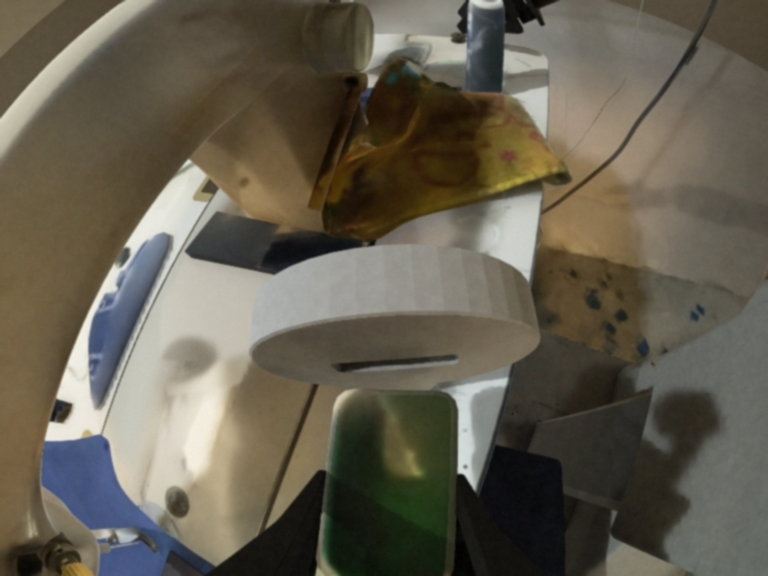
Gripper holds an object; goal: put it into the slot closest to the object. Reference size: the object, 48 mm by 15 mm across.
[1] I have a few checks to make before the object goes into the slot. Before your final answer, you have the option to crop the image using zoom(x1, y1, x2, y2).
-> zoom(310, 250, 630, 570)
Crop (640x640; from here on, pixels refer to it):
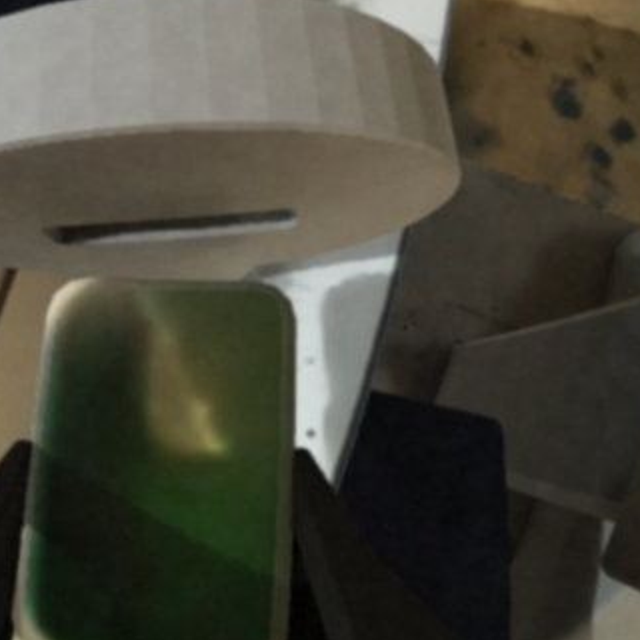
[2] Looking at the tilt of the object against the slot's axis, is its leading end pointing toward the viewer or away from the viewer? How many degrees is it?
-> 9° away
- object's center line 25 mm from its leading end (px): [166, 410]
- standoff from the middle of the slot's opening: 11.7 mm
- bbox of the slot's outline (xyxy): [35, 207, 300, 245]
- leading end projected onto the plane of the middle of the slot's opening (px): [171, 229]
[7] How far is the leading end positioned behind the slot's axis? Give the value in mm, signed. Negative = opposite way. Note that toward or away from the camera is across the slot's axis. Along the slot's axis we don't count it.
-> +0.2
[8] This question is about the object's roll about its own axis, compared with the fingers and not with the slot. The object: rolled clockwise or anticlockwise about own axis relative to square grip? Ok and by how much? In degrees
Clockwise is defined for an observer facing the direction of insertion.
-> 7° anticlockwise
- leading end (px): [174, 286]
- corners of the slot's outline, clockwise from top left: [35, 227], [300, 207], [295, 228], [59, 245]
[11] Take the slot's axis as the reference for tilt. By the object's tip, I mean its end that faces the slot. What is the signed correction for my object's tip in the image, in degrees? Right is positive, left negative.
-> -6°
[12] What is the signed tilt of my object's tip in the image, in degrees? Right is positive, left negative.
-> 6°
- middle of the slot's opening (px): [171, 229]
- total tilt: 11°
